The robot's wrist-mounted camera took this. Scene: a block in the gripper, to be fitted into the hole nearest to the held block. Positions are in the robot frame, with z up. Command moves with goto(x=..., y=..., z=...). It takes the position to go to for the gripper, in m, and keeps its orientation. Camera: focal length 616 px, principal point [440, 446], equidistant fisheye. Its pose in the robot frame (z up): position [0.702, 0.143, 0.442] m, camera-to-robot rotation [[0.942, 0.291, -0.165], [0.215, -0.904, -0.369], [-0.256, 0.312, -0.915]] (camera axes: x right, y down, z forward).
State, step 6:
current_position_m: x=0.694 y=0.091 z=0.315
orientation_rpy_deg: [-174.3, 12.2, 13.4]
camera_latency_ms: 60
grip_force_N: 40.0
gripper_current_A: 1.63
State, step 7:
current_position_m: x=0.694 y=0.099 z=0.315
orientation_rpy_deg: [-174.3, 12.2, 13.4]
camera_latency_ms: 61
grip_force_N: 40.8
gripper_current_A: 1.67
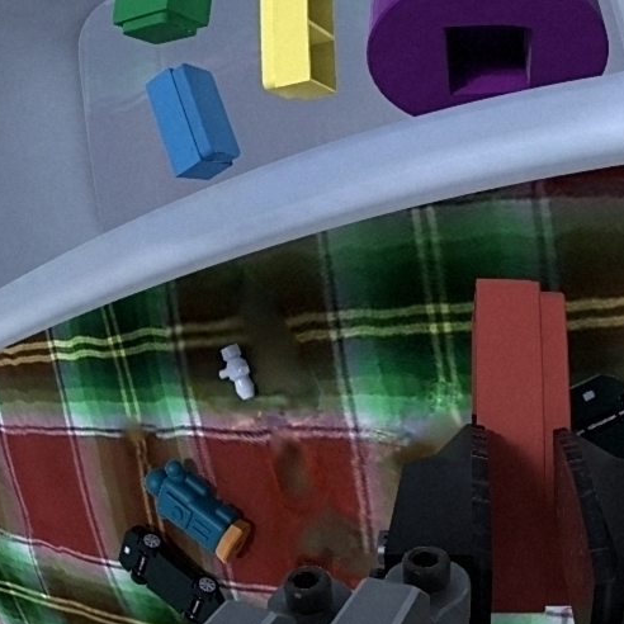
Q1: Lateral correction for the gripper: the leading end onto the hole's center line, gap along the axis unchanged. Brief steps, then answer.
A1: Now at x=0.694 y=0.099 z=0.315
Move by x=-0.002 y=0.007 z=0.014
x: 0.694 - 0.002 = 0.692
y: 0.099 + 0.007 = 0.106
z: 0.315 + 0.014 = 0.329
Answer: goto(x=0.692, y=0.106, z=0.329)
